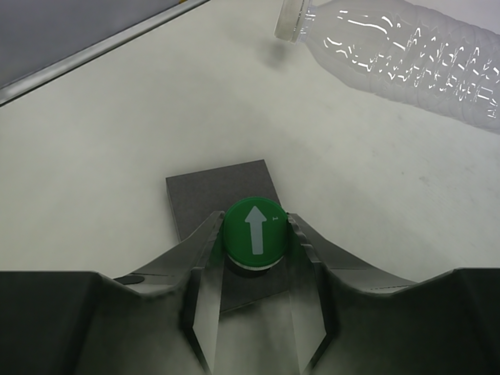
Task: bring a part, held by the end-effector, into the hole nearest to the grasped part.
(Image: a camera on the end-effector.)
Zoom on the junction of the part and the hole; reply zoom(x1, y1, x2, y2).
zoom(170, 190, 310, 330)
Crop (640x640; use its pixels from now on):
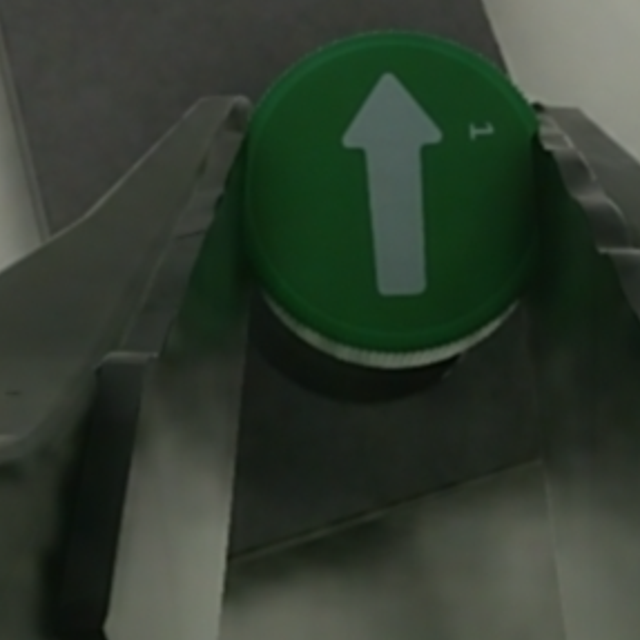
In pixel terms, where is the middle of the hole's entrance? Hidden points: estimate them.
(361, 263)
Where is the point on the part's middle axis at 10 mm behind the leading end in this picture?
(394, 189)
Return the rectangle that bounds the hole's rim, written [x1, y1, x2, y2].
[225, 134, 492, 402]
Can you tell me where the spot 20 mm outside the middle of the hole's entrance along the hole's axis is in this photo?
(398, 213)
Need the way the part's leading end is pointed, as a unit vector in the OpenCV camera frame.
[-0.01, 0.32, 0.95]
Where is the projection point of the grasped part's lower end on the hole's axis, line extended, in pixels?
(418, 186)
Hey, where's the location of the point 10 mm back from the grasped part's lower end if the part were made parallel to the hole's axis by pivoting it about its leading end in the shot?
(414, 177)
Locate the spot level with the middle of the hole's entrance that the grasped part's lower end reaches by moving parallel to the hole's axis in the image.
(338, 283)
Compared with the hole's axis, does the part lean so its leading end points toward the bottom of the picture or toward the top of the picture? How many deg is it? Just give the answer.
6.7 degrees up
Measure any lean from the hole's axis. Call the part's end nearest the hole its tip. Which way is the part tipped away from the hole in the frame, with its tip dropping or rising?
rising
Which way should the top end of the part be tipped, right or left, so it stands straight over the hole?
It should be tipped right.
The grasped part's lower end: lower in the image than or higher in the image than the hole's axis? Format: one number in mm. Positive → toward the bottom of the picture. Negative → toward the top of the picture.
2.5
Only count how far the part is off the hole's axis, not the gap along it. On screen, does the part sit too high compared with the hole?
No
